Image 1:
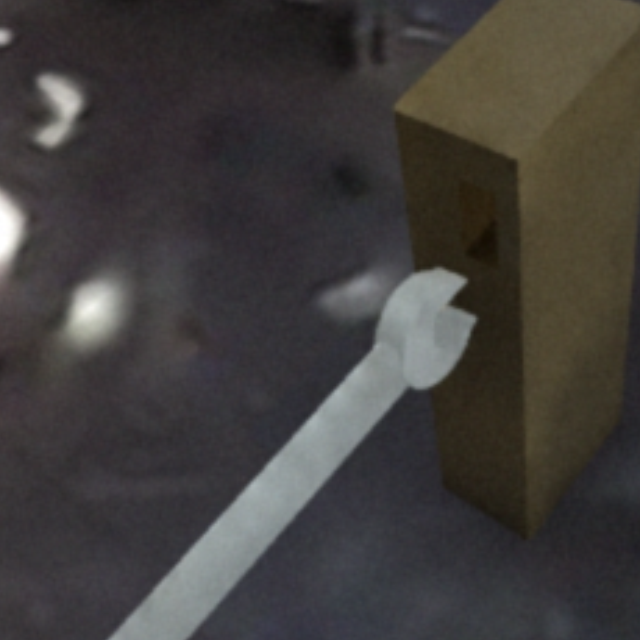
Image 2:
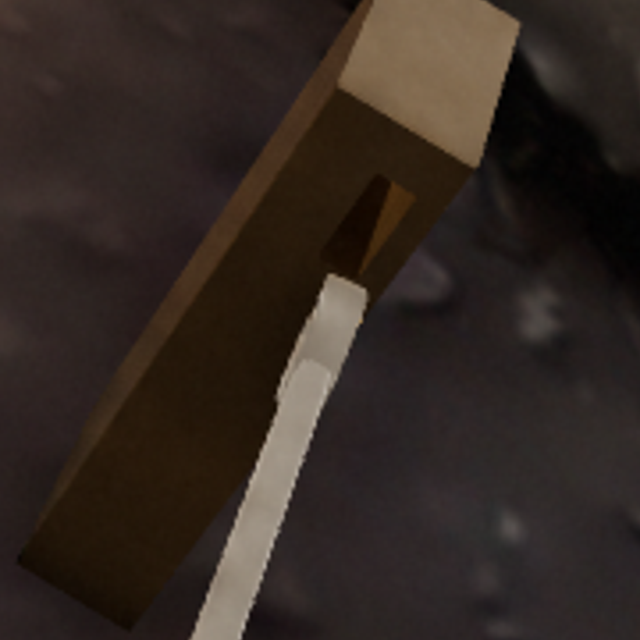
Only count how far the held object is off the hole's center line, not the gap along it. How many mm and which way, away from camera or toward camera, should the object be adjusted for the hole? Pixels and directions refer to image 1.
5 mm toward the camera.

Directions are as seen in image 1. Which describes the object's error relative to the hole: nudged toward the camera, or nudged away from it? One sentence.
It's nudged away from the camera.

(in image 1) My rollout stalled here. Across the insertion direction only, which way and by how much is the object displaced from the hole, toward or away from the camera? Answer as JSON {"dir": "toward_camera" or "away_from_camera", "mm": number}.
{"dir": "away_from_camera", "mm": 5}

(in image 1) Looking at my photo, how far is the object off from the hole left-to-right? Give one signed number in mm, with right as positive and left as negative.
+4 mm

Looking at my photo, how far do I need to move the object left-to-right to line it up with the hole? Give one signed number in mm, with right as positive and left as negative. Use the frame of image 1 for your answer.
-4 mm

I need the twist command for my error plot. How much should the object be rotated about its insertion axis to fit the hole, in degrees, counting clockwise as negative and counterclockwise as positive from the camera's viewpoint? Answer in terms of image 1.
-8°

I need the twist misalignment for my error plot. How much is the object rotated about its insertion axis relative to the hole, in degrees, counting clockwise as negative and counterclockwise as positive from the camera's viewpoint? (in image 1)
8°
